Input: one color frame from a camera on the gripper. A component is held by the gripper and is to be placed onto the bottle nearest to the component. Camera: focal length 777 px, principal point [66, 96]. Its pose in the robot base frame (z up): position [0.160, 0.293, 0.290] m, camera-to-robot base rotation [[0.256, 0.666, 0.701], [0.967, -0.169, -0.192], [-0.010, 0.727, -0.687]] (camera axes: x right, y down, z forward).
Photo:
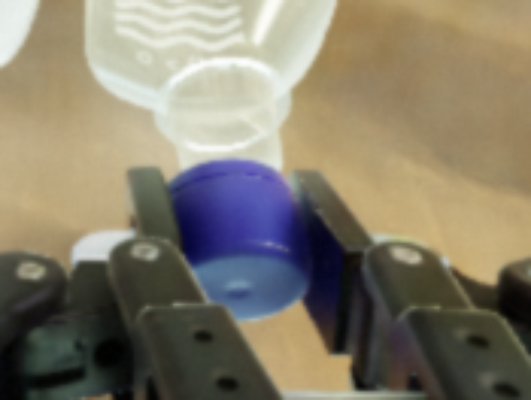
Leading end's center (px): [223, 199]
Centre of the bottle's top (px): [231, 167]
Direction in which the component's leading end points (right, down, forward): [0.02, -0.71, 0.70]
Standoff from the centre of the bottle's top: 0.0133 m
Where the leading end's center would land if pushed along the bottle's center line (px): [216, 151]
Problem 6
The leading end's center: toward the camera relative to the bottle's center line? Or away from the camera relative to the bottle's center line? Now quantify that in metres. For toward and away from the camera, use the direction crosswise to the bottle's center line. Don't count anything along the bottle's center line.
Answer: Toward, 0.0067 m
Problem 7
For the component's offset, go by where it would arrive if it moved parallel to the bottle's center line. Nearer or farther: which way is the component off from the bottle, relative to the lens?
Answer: Nearer
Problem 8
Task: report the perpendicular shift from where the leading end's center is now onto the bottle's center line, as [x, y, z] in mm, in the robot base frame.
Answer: [6.7, 2.7, 0.0]
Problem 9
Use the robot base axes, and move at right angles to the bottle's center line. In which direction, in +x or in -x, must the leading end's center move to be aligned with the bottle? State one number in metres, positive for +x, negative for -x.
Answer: 0.0067
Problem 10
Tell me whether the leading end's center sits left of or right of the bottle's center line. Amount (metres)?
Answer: Left, 0.0028 m
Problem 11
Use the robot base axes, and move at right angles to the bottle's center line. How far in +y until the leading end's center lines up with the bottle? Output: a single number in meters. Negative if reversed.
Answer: 0.0027
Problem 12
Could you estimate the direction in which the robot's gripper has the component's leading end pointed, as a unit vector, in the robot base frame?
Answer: [0.02, 0.00, -1.00]
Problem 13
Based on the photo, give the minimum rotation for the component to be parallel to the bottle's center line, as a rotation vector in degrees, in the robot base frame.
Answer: [0, 1, 0]
